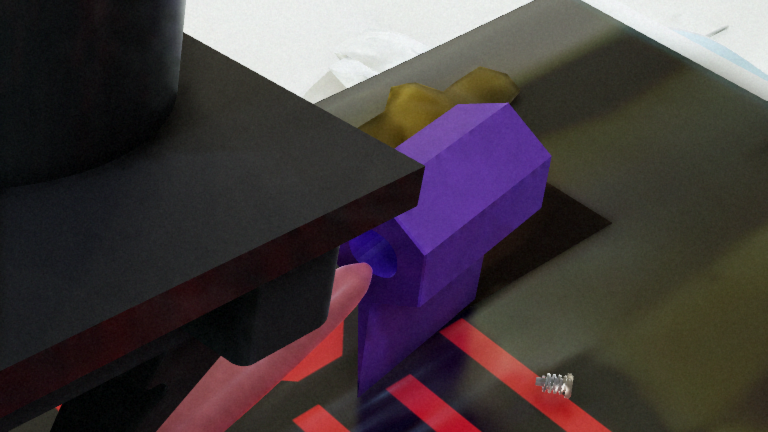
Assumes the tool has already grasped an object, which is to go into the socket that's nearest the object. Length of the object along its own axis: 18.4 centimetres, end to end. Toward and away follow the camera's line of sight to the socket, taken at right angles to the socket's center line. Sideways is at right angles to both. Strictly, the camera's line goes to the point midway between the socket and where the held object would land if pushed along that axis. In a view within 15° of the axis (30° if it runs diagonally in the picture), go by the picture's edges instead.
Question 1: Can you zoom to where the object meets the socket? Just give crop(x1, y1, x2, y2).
crop(320, 190, 460, 330)
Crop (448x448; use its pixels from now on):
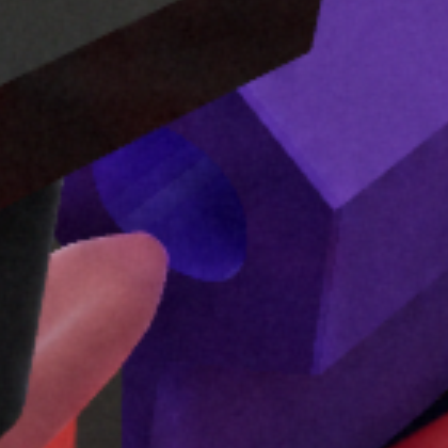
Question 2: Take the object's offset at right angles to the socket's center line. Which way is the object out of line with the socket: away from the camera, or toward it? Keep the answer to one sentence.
It is out of line toward the camera.
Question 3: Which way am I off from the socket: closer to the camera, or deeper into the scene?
Closer to the camera.
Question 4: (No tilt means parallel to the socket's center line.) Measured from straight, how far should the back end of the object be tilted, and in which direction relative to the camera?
5°, toward the camera
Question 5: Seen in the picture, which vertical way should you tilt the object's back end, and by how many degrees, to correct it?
Up, 3°
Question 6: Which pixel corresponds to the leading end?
[152, 249]
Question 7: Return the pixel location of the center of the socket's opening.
[168, 198]
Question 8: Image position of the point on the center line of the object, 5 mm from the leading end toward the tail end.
[97, 295]
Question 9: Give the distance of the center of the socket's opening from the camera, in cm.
29.9 cm
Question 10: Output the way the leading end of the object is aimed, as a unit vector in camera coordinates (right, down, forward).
[0.65, -0.54, 0.54]
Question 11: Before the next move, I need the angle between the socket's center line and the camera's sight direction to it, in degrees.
53 deg
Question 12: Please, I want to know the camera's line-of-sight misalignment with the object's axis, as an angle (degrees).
59 deg
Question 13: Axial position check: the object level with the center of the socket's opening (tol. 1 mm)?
no
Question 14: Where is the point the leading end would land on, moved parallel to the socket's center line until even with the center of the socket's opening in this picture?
[209, 205]
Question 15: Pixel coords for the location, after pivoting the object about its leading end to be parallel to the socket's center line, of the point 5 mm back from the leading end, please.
[98, 290]
